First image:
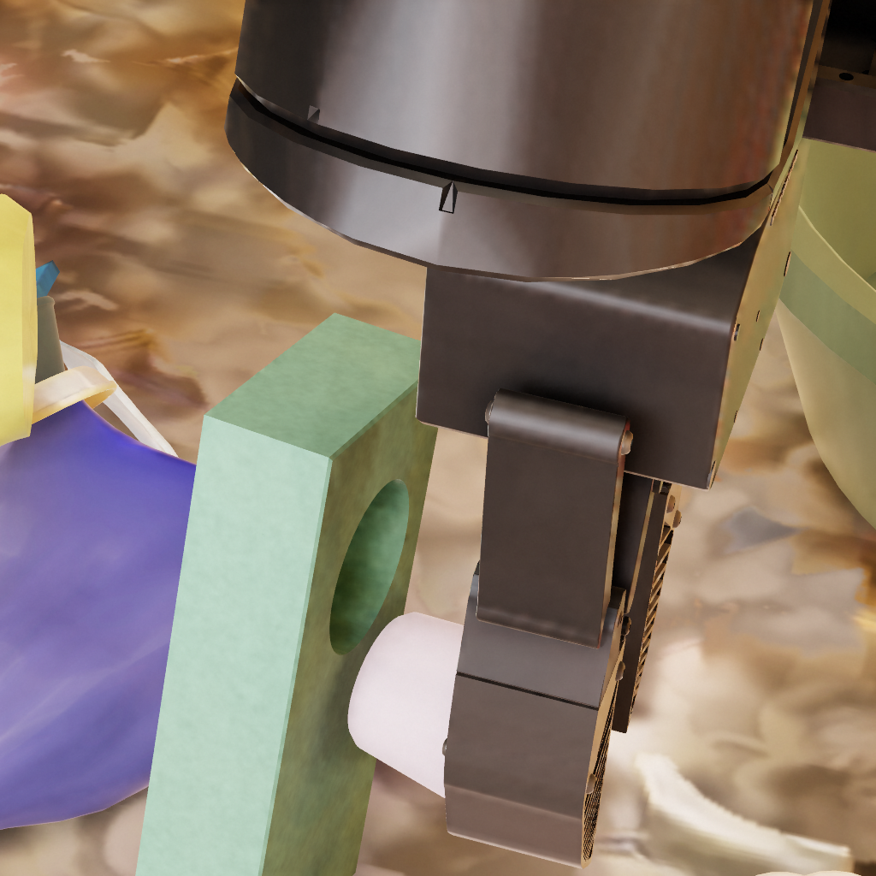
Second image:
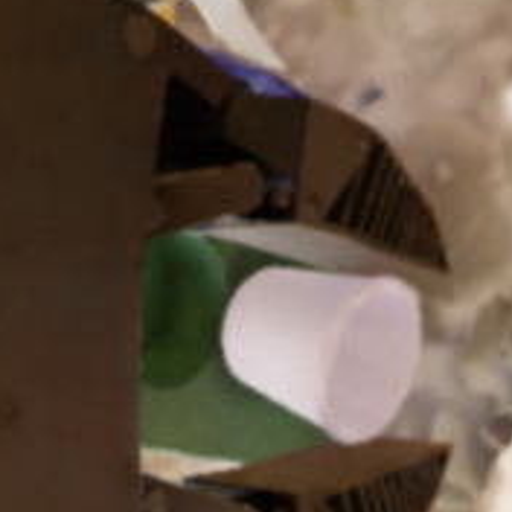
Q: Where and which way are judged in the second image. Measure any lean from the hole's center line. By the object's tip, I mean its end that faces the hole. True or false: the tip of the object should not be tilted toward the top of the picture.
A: True

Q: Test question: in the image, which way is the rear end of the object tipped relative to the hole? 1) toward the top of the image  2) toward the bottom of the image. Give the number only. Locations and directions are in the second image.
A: 2

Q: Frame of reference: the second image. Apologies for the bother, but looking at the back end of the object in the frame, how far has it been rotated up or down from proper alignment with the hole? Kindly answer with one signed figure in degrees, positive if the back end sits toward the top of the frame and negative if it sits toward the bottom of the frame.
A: -5°

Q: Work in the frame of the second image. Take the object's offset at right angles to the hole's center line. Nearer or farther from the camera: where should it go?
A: nearer

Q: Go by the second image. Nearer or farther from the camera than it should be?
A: farther

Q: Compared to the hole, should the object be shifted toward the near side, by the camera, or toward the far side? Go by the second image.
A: Toward the near side, 26 mm.
